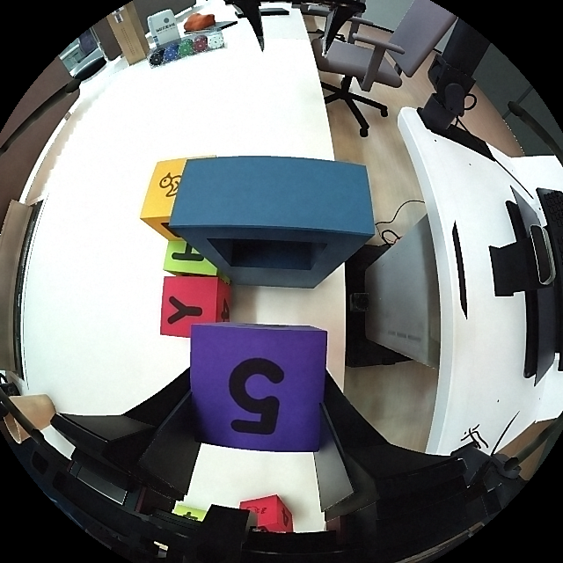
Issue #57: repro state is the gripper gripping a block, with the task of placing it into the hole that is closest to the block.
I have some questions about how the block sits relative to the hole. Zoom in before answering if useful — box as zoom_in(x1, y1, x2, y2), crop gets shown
zoom_in(50, 160, 380, 490)
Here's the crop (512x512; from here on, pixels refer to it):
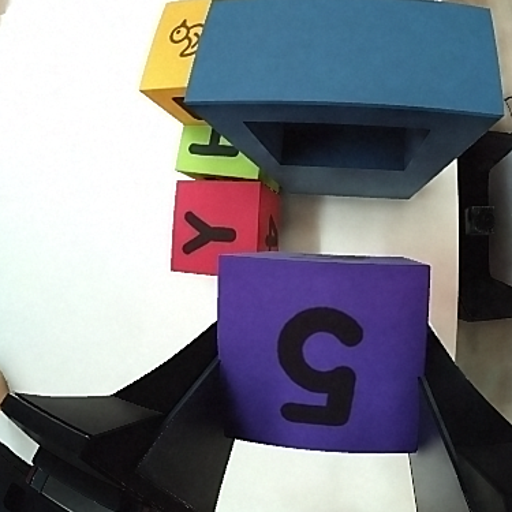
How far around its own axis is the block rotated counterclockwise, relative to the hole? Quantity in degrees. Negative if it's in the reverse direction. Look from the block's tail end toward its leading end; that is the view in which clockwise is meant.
1
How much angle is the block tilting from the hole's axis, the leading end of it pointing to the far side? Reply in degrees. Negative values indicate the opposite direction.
0
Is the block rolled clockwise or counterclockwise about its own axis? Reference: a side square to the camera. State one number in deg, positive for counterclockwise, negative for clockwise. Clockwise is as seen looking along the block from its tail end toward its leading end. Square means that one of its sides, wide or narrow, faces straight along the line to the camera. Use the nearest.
5
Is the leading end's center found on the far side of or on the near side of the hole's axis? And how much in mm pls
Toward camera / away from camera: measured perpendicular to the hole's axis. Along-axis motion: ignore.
near side, 7 mm
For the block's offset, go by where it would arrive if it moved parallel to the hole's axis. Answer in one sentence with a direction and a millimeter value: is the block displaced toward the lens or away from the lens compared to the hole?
It is displaced 7 mm toward the lens.
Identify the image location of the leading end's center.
[330, 257]
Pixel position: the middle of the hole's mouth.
[339, 150]
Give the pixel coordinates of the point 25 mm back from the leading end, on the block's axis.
[328, 338]
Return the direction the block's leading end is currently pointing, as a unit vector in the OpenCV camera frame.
[0.03, -0.99, 0.16]
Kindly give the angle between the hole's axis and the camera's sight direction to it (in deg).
74°
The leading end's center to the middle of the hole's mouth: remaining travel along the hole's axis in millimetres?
35 mm
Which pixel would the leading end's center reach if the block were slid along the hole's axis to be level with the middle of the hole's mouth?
[337, 143]
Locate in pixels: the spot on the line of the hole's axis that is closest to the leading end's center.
[332, 256]
